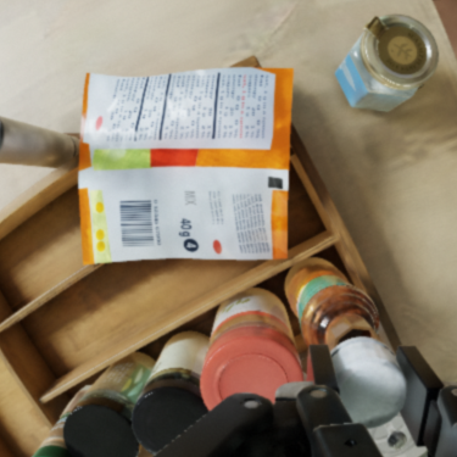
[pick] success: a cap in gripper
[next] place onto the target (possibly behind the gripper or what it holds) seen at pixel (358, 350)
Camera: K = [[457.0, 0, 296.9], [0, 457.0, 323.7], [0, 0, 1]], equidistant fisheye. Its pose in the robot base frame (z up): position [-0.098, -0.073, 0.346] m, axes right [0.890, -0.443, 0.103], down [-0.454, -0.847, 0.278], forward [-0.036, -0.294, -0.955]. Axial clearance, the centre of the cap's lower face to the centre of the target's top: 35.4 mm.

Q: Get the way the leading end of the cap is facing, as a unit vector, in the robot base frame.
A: [0.06, -0.03, -1.00]
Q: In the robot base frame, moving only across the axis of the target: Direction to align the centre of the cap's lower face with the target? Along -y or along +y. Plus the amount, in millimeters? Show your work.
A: Move right ≈ 7.6 mm, along [0.90, -0.45, 0.00]
Move down in the image ≈ 3.3 mm, along [-0.45, -0.90, 0.00]
y: 7.6 × -0.45 + 3.3 × -0.9 = -6.4 mm
Answer: 6.4 mm -y
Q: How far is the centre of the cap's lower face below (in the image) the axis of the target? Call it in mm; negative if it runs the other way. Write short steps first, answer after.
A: Leading end at (360, 373), target at (358, 350)
Gap along the axis ≈ 35.4 mm
Pushed straight on, it lands at (342, 343)
Its miss has a component of 6.8 px up in the image
Scale that way ≈ 2.07 px/mm
Offset = 6.8 / 2.07 = 3.3 mm
Answer: -3.3
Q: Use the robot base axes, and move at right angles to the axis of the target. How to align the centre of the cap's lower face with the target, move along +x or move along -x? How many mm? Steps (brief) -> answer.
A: Move right ≈ 7.6 mm, along [0.90, -0.45, 0.00]
Move down in the image ≈ 3.3 mm, along [-0.45, -0.90, 0.00]
x: 7.6 × 0.9 + 3.3 × -0.45 = 5.4 mm
Answer: 5.4 mm +x
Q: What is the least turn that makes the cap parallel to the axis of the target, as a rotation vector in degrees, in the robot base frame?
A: [2, 3, 0]
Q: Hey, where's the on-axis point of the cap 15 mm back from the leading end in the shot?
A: (367, 389)
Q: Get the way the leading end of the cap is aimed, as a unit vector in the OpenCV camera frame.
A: [-0.04, -0.28, 0.96]
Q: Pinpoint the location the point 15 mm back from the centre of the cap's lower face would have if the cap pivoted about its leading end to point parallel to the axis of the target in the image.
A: (369, 389)
